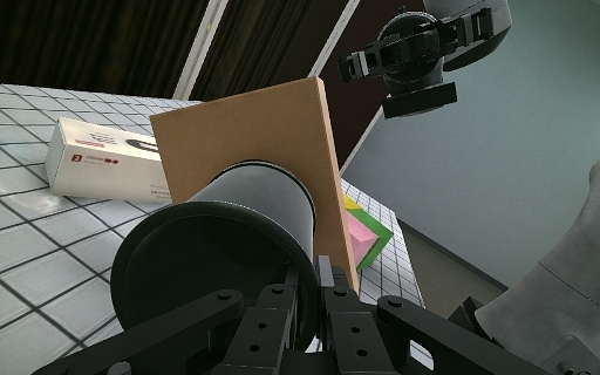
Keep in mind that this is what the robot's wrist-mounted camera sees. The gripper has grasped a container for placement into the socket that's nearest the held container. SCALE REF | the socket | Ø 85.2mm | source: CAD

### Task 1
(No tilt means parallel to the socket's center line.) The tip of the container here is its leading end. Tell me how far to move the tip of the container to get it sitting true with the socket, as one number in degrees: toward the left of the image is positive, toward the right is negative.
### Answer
-9°
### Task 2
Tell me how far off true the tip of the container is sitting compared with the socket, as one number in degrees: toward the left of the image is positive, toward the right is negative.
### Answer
9°
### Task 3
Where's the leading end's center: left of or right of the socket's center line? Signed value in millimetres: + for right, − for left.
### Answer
5
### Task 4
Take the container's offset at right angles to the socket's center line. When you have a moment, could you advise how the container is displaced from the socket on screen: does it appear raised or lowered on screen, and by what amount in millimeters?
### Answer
Raised, 2 mm
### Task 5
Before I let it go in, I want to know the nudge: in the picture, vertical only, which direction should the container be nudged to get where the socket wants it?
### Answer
Down
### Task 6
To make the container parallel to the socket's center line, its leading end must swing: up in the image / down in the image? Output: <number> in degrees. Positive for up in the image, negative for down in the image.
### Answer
-4
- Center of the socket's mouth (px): (256, 215)
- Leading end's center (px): (257, 218)
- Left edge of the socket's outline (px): (205, 211)
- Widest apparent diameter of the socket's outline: 112 px
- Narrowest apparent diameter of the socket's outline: 101 px
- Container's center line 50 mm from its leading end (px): (241, 251)
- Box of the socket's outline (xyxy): [205, 159, 312, 266]
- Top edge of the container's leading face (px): (255, 161)
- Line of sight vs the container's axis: 25 degrees
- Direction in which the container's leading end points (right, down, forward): [0.05, -0.28, 0.96]
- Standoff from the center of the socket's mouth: 12 mm
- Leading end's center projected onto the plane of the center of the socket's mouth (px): (263, 212)
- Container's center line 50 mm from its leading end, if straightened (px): (227, 245)
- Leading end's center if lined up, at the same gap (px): (251, 220)
